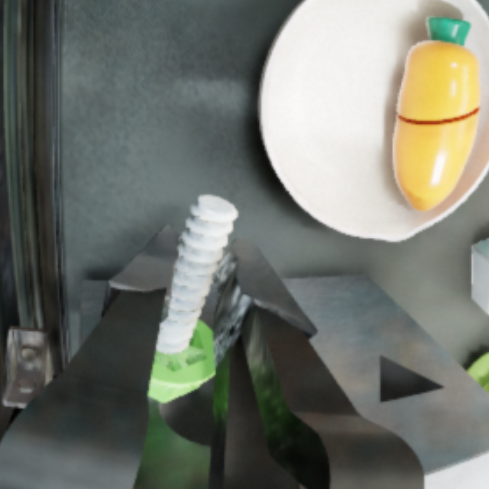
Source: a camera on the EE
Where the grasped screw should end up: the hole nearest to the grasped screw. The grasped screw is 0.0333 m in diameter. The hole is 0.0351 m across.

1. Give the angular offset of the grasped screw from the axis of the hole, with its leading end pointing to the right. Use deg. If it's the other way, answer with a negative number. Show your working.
Leading end at [157, 370]
50 mm back along its center line: [204, 236]
If it were straight, that would be at [172, 221]
The difference has a component of 34.2 px to the right
At about 3.89 px/mm, that's 34.2 / 3.89 = 8.8 mm
Its tail end leans asin(8.8 / 50) = 10° that way, so its leading end points to the left
=> -10
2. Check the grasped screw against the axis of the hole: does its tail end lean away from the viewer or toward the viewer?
Toward
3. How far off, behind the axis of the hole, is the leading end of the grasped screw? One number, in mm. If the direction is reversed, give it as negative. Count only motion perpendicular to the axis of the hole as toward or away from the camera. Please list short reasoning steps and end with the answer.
Leading end at [157, 370], hole at [214, 407]
Gap along the axis ≈ 11.3 mm
Pushed straight in, it lands at [155, 396]
Its miss has a component of 2.5 px away from the viewer
Scale that way ≈ 2.07 px/mm
Offset = 2.5 / 2.07 = 1.2 mm
=> 1.2
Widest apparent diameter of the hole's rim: 111 px
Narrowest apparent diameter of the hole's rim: 73 px
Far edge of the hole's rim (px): [217, 373]
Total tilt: 11°
